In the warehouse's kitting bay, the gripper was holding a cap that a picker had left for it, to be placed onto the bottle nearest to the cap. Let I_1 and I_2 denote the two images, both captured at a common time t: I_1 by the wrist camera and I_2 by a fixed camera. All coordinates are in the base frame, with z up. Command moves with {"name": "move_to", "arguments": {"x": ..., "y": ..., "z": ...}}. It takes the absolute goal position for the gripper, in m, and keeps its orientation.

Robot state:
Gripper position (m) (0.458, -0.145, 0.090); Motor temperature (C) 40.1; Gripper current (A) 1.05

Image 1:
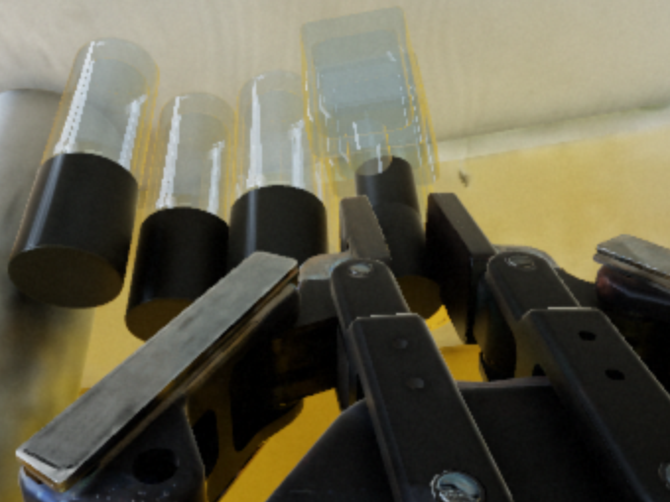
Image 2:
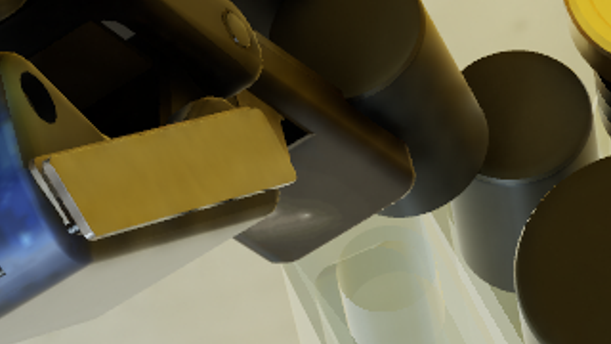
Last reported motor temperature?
40.1 C
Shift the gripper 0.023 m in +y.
{"name": "move_to", "arguments": {"x": 0.458, "y": -0.122, "z": 0.090}}
